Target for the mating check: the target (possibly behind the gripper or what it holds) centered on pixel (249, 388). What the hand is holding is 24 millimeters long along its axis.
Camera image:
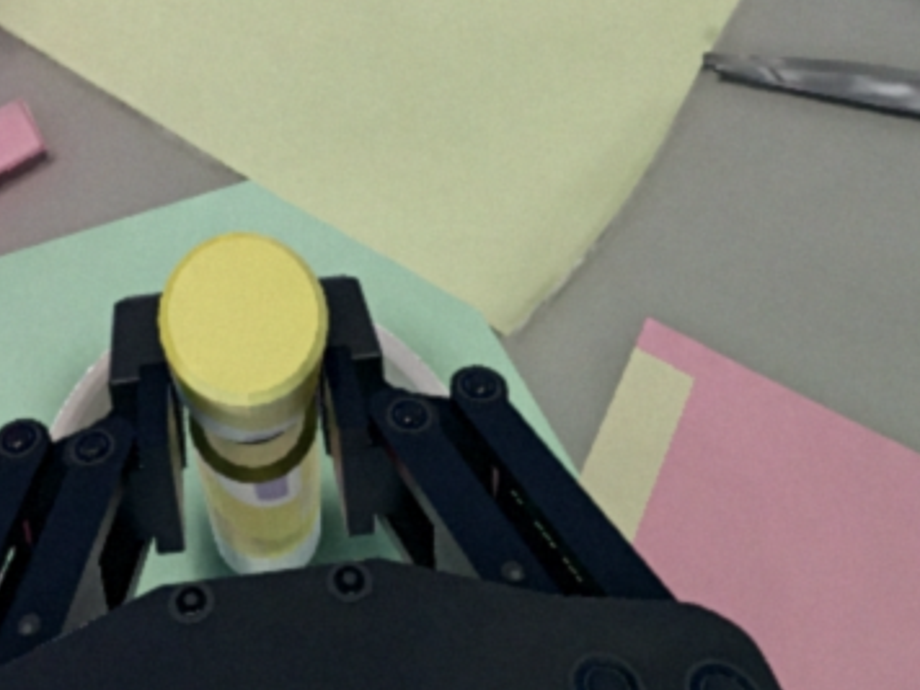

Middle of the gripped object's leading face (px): (245, 360)
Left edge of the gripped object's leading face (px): (171, 369)
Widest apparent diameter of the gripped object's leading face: 156 px
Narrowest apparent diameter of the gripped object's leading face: 147 px
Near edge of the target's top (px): (256, 445)
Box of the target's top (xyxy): [196, 336, 302, 444]
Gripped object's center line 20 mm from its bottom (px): (243, 321)
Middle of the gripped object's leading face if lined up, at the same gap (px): (244, 344)
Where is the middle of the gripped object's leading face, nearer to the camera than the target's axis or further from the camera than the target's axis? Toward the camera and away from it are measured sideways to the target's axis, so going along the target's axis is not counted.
Nearer
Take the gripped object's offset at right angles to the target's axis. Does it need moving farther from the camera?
Yes.
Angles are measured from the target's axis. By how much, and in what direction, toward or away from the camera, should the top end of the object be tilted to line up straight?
10° away from the camera
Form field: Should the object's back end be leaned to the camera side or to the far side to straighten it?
The back end should be leaned 10° to the far side.
